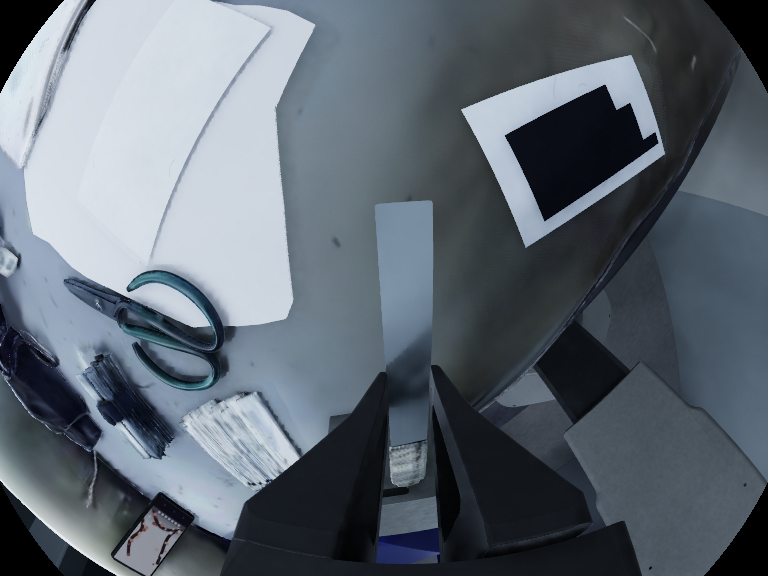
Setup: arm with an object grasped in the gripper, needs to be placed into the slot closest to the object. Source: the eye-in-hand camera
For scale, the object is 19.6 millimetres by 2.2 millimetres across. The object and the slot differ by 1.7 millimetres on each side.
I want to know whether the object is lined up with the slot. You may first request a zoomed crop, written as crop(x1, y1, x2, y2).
crop(340, 380, 480, 520)
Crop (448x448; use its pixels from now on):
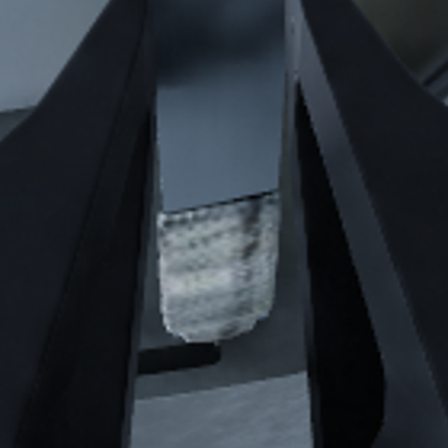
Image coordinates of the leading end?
(218, 335)
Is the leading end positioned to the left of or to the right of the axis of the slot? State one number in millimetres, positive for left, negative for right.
-11.8
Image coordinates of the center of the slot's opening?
(158, 360)
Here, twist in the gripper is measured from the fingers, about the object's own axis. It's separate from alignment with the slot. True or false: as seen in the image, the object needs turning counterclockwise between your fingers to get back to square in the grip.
False
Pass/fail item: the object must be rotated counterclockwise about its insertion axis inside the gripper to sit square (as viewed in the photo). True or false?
False
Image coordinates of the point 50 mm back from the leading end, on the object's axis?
(219, 175)
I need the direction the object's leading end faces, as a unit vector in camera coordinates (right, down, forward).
[0.05, 0.91, 0.40]
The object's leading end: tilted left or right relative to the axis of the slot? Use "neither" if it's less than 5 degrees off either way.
Left
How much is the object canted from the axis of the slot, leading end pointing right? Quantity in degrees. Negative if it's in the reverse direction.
-9
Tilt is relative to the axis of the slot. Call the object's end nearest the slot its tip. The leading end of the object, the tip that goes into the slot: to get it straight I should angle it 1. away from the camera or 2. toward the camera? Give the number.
2
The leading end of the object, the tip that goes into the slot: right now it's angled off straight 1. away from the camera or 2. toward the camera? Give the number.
1
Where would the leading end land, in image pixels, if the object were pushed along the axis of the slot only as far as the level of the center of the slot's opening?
(221, 342)
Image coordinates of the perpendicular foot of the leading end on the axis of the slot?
(155, 353)
